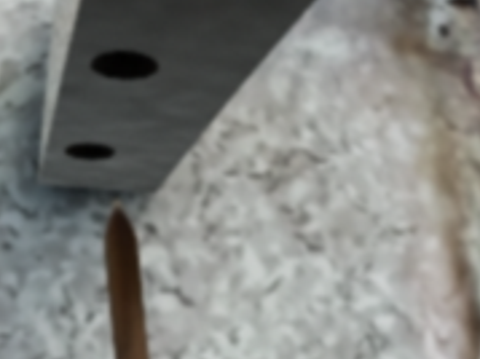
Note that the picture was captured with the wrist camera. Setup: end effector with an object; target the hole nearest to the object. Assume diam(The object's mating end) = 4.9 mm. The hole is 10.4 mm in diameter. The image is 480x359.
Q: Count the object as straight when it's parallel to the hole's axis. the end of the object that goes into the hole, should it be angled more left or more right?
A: right

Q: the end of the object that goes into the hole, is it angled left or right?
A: left

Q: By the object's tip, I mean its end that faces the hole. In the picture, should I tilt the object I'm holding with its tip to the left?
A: No
